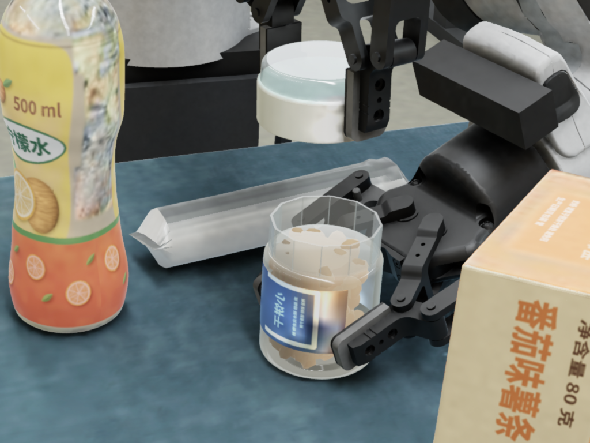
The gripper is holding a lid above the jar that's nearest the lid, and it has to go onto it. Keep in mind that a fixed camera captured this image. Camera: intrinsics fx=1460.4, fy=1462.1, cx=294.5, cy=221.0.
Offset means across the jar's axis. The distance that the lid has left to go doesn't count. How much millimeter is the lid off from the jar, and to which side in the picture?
5.3 mm to the left

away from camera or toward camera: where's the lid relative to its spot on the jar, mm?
toward camera, 3.4 mm

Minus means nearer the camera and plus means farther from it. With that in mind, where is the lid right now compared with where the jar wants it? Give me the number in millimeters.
-3.4 mm

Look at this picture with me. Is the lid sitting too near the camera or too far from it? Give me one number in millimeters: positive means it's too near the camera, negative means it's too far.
+3.4 mm

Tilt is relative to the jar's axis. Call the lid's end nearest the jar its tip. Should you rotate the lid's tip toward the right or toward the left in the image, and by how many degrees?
Toward the left, 2°

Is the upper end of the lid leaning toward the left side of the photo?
Yes

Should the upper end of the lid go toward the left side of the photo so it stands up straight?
No
